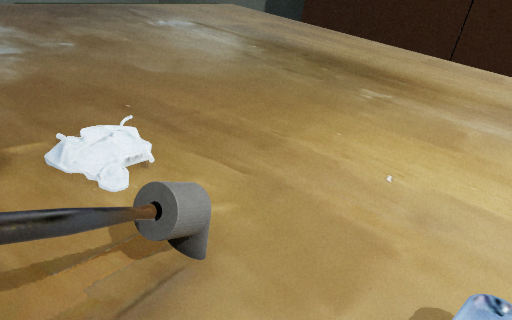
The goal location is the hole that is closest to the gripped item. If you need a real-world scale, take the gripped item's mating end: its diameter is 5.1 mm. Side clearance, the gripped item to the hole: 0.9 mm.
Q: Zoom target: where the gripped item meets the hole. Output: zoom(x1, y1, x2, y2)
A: zoom(60, 120, 230, 290)
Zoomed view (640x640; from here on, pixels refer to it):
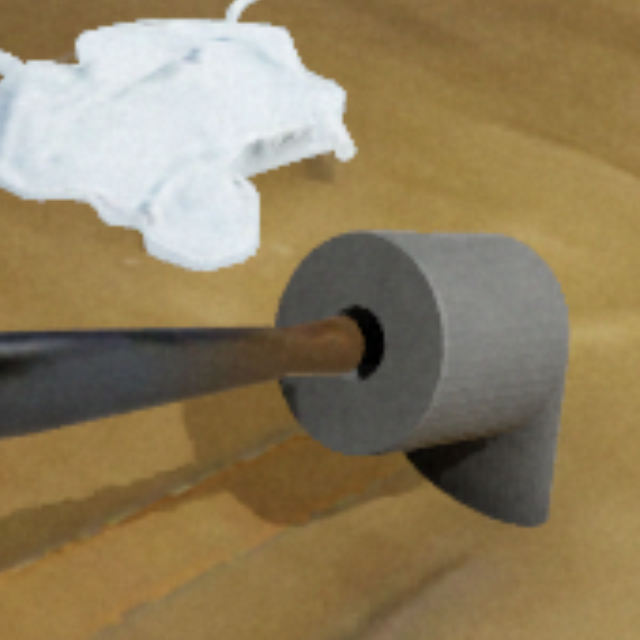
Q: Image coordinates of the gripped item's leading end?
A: (341, 345)
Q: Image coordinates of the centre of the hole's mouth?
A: (355, 343)
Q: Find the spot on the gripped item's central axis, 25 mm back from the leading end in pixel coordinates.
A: (95, 371)
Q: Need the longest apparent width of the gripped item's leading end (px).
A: 59 px
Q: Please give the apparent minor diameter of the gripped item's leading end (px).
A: 44 px
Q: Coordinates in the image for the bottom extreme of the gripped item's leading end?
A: (343, 375)
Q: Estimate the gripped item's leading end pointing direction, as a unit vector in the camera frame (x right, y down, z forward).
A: [0.47, 0.04, 0.88]
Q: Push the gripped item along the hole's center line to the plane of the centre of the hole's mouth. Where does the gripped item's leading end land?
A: (396, 340)
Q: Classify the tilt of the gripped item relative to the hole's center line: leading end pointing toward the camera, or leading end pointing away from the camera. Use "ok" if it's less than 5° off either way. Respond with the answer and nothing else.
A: ok
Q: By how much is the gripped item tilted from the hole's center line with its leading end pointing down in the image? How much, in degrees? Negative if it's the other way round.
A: -1
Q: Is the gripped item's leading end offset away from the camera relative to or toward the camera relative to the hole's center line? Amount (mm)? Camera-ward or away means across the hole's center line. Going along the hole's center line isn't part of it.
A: Toward, 4.8 mm
